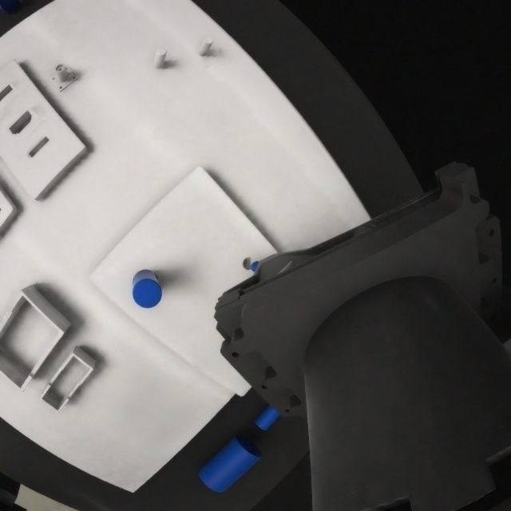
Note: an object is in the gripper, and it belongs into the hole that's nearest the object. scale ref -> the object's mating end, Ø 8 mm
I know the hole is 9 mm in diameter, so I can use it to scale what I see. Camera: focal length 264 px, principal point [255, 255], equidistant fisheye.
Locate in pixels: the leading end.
[255, 266]

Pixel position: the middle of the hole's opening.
[248, 263]

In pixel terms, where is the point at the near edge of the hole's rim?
[243, 262]

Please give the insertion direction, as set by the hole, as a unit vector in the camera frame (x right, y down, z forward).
[-0.42, -0.07, 0.90]

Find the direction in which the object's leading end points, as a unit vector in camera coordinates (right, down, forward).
[-0.44, -0.16, 0.88]

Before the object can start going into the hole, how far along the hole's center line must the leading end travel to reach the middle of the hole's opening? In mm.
4.4 mm

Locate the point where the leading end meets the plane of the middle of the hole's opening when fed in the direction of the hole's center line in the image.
[253, 265]

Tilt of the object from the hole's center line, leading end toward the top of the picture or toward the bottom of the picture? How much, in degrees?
Can't tell exactly from this view: somewhere between 50° up and 1° down. A closer look or another angle would help.

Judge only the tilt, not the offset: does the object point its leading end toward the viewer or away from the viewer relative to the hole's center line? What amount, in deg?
Hard to tell from this view: probably between 16° toward and 35° away. A closer look or another angle would help.

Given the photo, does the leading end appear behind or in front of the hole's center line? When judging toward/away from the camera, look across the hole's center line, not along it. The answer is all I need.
behind

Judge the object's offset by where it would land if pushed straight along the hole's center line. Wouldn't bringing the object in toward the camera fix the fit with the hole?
Yes

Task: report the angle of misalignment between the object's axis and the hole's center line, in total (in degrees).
6°
